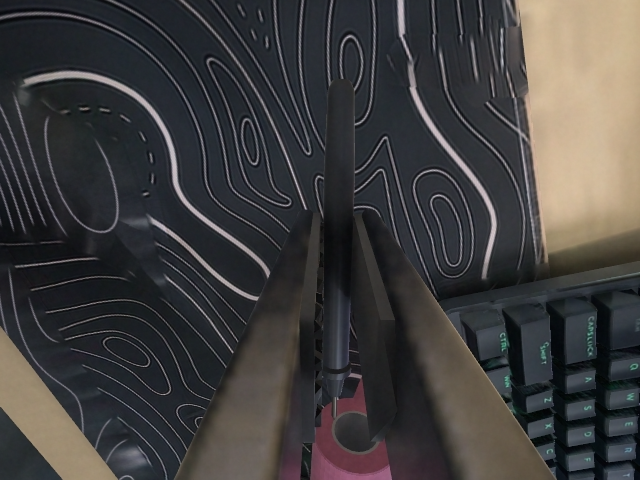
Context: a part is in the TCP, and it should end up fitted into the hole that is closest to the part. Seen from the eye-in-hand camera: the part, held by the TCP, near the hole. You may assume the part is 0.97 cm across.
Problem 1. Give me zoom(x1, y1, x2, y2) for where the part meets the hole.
zoom(200, 240, 440, 480)
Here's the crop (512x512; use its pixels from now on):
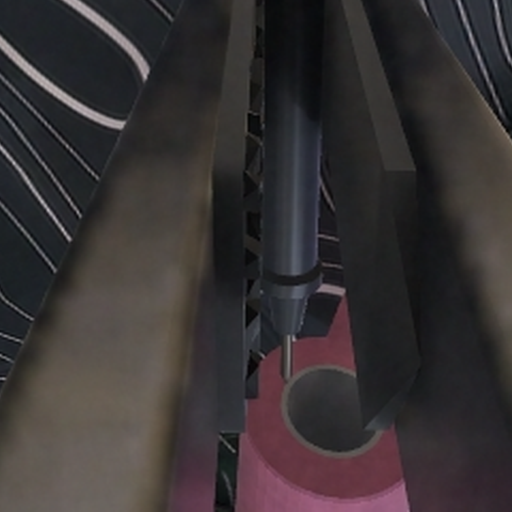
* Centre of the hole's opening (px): [332, 407]
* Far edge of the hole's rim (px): [335, 369]
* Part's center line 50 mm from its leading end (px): [292, 64]
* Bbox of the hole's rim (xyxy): [286, 368, 379, 452]
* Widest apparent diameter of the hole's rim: 96 px
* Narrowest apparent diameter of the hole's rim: 79 px
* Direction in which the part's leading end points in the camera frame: [-0.01, 0.98, 0.21]
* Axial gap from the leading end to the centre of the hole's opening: 13 mm
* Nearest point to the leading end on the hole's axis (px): [340, 346]
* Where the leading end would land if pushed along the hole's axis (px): [280, 449]
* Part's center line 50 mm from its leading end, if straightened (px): [313, 83]
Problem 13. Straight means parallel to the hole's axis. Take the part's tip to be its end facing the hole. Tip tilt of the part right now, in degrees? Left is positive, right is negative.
-4°
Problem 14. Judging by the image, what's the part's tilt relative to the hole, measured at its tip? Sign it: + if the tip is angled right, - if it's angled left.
4°
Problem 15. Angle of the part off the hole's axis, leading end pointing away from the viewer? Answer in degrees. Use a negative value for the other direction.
-7
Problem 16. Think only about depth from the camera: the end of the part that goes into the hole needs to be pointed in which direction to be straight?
Away from the camera
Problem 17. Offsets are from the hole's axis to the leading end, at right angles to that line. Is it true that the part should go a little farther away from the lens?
Yes
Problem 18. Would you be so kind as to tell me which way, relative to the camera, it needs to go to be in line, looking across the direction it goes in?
Away from the camera
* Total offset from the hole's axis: 12 mm
